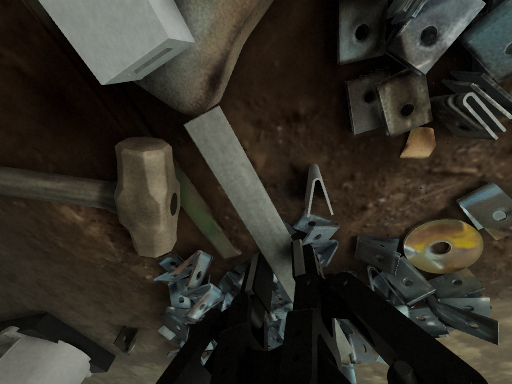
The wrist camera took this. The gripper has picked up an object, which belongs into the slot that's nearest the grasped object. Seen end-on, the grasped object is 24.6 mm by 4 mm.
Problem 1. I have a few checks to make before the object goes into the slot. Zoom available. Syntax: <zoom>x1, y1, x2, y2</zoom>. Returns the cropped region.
<zoom>40, 0, 310, 270</zoom>
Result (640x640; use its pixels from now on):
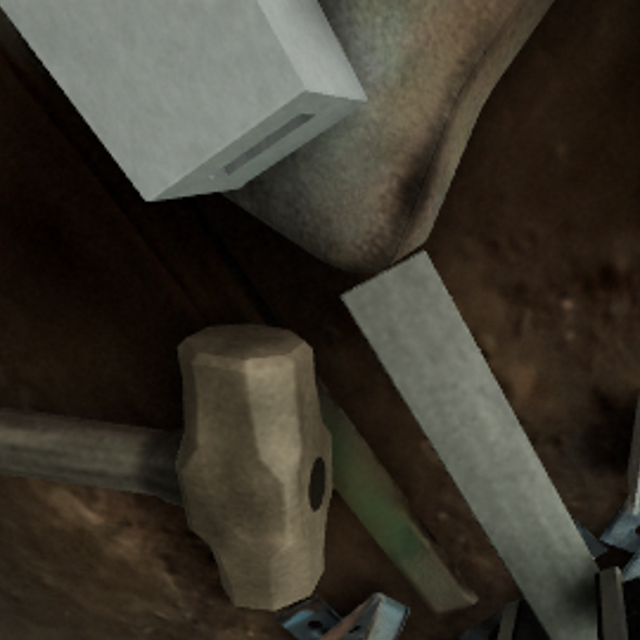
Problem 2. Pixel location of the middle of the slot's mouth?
(260, 147)
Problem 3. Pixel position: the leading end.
(382, 272)
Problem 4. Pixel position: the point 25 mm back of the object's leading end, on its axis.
(432, 360)
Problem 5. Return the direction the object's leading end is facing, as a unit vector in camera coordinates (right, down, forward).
[-0.47, -0.84, -0.28]
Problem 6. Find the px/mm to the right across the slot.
4.5
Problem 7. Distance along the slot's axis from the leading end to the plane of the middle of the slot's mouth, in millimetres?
34.9 mm
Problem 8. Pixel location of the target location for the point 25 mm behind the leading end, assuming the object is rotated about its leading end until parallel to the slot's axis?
(431, 358)
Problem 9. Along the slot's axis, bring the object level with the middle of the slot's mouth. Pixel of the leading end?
(297, 125)
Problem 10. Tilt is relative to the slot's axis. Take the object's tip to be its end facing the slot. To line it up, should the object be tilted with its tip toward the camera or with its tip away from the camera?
Tilt it 10° with its tip toward the camera.
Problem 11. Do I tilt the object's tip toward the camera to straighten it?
Yes.
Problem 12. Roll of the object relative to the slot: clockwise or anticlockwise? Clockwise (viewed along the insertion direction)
Clockwise
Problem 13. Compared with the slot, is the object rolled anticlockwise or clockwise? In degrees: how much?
Clockwise, 27 deg
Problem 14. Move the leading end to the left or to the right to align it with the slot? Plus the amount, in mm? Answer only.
Left, 9.6 mm
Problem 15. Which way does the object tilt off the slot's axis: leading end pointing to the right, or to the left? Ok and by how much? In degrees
0 deg
